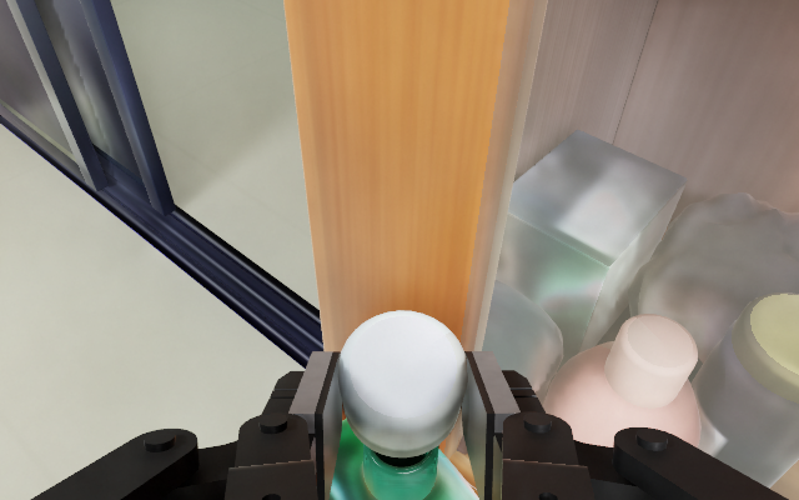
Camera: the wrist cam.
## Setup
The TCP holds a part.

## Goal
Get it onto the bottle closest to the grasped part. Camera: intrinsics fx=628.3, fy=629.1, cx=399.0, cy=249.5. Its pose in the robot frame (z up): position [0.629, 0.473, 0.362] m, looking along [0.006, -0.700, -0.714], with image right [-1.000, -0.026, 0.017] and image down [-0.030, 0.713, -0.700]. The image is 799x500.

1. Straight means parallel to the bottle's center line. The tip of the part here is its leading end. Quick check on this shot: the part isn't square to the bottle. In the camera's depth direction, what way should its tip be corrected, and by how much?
Toward the camera, 13°
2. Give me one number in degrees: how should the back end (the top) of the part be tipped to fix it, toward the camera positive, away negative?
-13°
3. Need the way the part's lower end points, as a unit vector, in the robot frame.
[0.00, -0.22, -0.97]
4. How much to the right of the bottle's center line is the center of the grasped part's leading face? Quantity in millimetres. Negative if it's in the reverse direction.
-0.3
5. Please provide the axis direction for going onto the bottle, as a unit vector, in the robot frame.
[0.00, 0.00, -1.00]
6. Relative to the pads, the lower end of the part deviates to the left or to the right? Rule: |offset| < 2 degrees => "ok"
ok
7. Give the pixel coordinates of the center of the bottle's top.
(401, 437)
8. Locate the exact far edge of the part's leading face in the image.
(403, 343)
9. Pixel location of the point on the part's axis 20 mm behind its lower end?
(402, 371)
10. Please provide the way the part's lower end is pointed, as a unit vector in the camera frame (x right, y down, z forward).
[-0.01, 0.52, 0.85]
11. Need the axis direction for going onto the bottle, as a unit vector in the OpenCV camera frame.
[-0.02, 0.70, 0.71]
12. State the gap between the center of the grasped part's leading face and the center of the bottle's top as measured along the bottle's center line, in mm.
21.3 mm
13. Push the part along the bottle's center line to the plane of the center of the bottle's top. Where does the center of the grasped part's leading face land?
(400, 437)
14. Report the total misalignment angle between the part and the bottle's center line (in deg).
13 degrees
